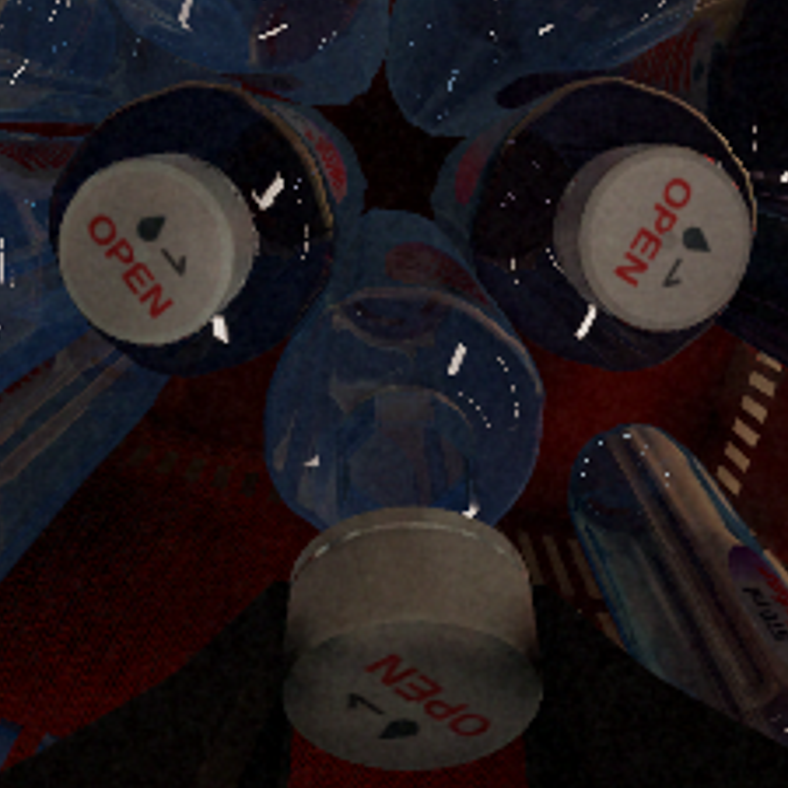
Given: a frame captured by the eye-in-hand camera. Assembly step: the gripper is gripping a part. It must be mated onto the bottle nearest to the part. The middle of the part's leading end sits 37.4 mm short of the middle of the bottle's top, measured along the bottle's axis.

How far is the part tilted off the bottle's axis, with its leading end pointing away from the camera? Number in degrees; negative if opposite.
-15
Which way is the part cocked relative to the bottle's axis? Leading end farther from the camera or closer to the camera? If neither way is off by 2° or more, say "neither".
Closer
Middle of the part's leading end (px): (409, 593)
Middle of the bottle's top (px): (407, 486)
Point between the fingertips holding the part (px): (409, 620)
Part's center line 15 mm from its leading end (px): (411, 679)
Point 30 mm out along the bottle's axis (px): (412, 569)
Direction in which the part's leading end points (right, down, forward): [-0.03, -0.41, 0.91]
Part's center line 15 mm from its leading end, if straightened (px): (412, 656)
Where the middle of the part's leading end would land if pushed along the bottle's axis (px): (403, 484)
